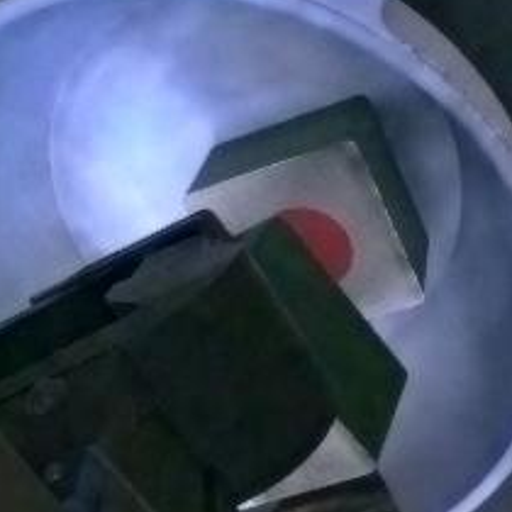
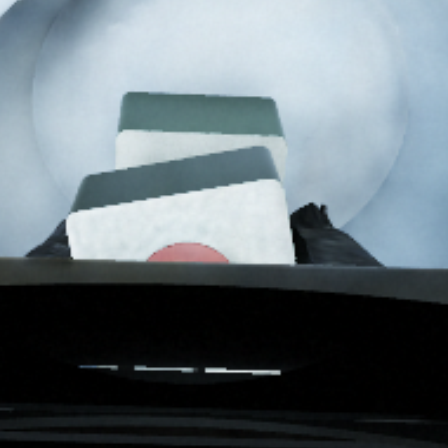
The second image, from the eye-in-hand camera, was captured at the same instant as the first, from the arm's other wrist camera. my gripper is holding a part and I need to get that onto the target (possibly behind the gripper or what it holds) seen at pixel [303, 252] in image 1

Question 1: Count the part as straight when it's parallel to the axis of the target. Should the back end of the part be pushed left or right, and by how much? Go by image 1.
Right, 7°
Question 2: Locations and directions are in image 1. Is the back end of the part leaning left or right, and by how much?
Left, 7°
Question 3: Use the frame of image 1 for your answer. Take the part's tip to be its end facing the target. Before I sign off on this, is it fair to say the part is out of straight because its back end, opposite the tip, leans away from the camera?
Yes
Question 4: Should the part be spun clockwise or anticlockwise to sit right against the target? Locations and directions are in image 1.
clockwise
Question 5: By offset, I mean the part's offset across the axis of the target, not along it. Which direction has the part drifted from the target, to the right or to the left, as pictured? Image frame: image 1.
It has drifted to the left.
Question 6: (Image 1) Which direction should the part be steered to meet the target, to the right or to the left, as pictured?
It should be steered to the right.
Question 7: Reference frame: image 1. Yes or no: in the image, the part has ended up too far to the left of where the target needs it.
Yes
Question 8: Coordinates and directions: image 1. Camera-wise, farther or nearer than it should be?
Farther
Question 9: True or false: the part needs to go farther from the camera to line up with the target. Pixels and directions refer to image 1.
False
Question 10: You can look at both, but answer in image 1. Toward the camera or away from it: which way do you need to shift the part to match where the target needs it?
Toward
